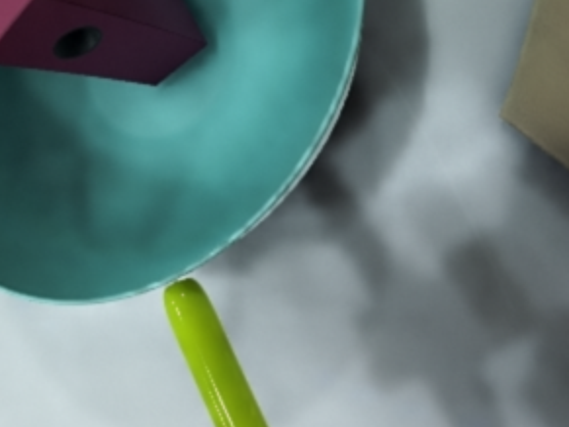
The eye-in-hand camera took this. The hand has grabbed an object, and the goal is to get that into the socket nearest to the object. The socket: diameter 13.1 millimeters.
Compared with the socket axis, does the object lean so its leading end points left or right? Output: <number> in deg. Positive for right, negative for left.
1
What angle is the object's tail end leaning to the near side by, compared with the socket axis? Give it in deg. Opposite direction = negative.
9
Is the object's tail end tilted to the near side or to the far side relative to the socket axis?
Near side
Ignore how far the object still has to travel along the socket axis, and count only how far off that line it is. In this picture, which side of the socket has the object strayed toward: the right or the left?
It has strayed toward the left.
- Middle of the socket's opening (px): (77, 43)
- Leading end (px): (178, 283)
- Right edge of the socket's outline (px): (98, 34)
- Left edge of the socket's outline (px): (57, 52)
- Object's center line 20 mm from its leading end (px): (210, 356)
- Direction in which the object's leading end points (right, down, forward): [-0.40, -0.87, 0.27]
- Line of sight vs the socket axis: 57°
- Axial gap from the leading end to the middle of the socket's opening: 0.0751 m
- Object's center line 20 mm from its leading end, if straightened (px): (211, 356)
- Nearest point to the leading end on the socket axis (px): (184, 281)
